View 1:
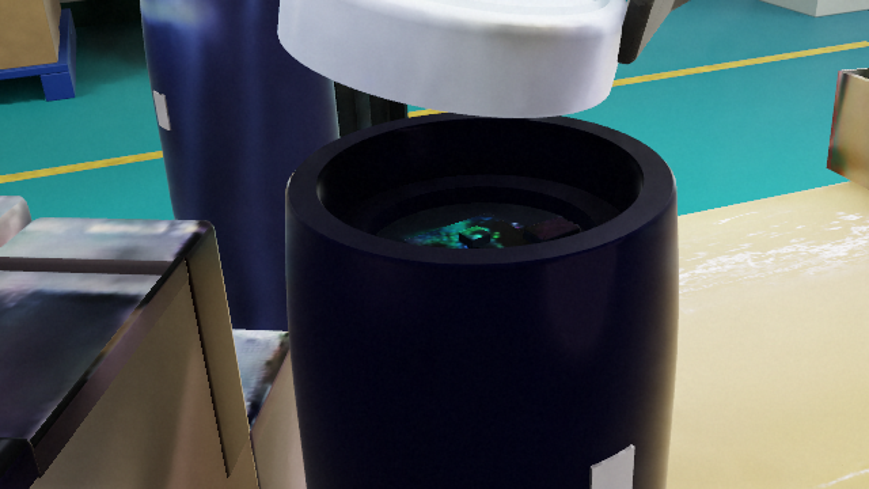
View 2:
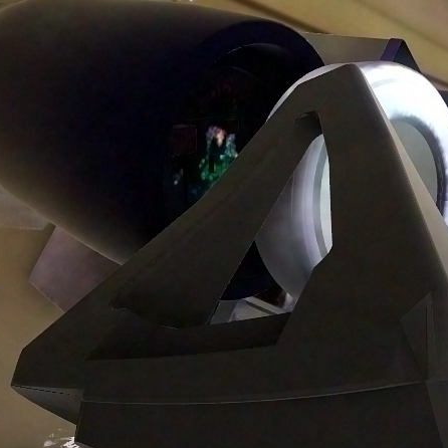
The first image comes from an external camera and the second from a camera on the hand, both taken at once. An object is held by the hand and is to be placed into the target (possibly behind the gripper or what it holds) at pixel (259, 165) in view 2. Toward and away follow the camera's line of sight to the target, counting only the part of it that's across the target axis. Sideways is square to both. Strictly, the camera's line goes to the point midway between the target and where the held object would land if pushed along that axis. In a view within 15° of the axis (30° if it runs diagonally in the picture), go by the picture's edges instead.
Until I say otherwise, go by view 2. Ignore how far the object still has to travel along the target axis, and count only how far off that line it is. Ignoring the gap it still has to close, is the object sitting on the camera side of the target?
No
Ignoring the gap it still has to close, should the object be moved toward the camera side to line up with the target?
Yes
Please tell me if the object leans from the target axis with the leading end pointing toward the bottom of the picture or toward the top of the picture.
Down
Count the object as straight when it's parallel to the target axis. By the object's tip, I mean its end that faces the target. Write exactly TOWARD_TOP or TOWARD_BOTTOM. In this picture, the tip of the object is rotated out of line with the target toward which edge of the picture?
TOWARD_BOTTOM
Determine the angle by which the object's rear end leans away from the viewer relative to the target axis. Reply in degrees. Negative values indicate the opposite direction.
-11
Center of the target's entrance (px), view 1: (478, 172)
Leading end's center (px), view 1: (446, 50)
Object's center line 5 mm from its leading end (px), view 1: (451, 23)
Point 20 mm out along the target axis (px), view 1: (476, 71)
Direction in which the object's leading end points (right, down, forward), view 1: [-0.16, 0.86, 0.49]
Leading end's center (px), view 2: (348, 187)
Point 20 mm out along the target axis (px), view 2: (321, 181)
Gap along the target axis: 24 mm
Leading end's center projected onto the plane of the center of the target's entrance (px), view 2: (272, 168)
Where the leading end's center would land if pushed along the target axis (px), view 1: (451, 176)
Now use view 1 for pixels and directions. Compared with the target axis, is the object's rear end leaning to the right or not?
Yes
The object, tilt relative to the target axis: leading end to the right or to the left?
Left
